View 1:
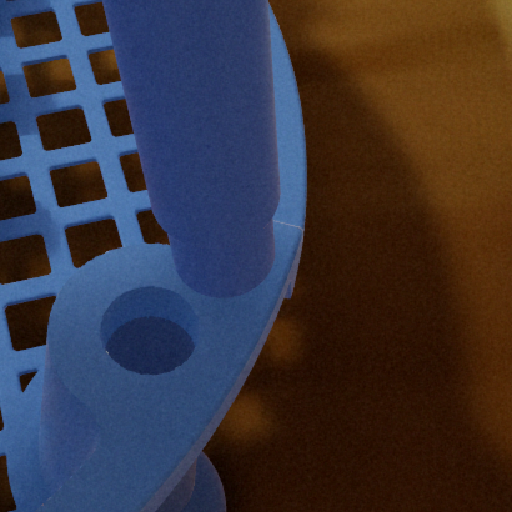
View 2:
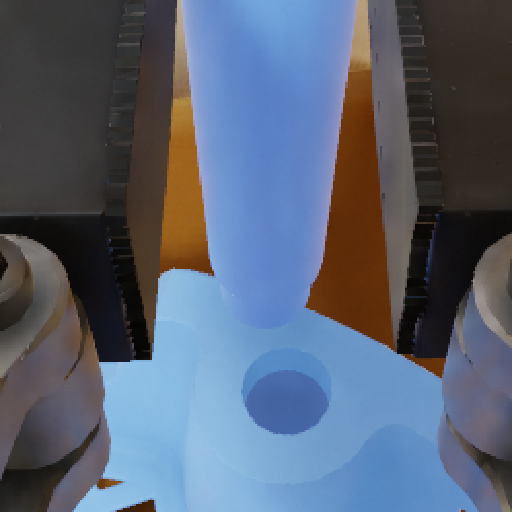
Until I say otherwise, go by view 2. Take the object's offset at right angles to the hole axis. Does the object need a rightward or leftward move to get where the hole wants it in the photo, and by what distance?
Rightward, 3.8 mm

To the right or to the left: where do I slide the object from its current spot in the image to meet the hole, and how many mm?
To the right, 3.8 mm

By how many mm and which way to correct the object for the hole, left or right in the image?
3.8 mm right

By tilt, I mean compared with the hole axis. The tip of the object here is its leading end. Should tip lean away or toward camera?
toward

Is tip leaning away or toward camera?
away

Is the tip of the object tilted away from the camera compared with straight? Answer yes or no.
yes

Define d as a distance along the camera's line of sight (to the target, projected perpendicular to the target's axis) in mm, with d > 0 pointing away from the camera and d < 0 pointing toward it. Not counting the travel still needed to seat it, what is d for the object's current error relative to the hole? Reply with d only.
12.9

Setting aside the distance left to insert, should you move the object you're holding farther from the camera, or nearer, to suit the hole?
Nearer
